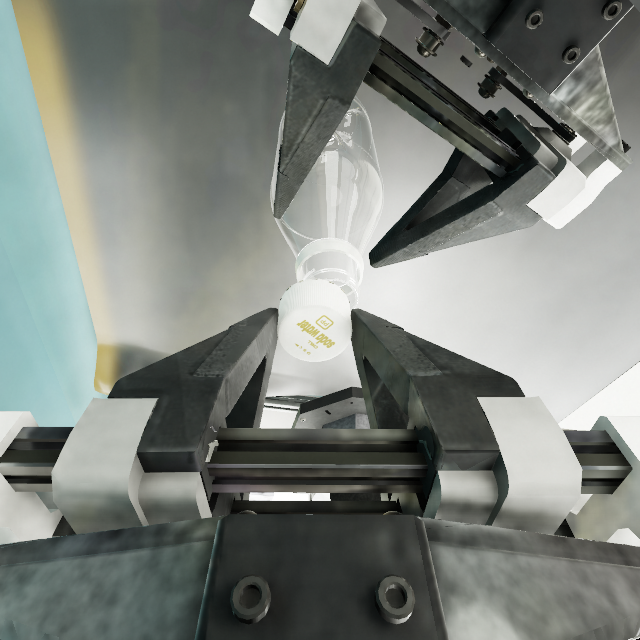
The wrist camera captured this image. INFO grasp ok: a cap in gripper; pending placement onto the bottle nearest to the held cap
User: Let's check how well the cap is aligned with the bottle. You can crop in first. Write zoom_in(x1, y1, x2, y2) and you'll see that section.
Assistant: zoom_in(220, 250, 370, 400)
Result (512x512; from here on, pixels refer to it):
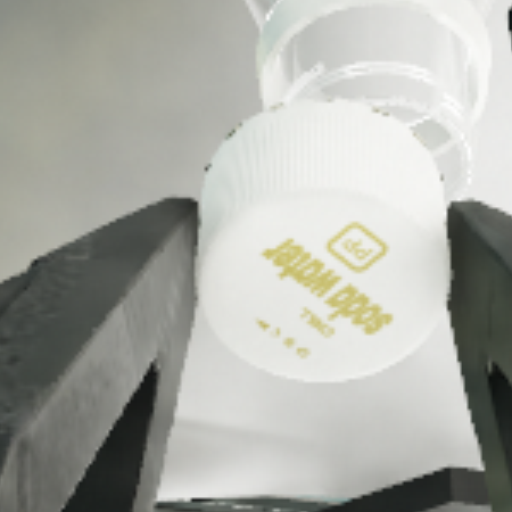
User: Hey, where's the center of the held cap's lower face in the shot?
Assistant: (322, 200)
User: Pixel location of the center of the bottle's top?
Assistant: (376, 170)
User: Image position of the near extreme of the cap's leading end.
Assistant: (319, 94)
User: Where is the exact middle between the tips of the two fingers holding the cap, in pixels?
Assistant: (323, 210)
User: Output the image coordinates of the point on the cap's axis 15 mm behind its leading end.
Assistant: (323, 274)
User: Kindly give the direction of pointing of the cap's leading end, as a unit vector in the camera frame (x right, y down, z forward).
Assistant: [-0.01, -0.60, 0.80]
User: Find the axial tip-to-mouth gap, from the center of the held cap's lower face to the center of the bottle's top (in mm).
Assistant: 2.6 mm
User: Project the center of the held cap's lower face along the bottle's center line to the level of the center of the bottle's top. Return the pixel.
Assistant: (323, 186)
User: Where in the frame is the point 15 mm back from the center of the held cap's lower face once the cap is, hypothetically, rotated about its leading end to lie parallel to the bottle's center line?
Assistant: (322, 289)
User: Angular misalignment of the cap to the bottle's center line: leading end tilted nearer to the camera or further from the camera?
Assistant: further
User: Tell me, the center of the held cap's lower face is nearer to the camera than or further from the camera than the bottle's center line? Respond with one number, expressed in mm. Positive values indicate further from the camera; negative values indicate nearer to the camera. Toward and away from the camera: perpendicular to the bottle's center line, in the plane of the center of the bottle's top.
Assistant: 2.6
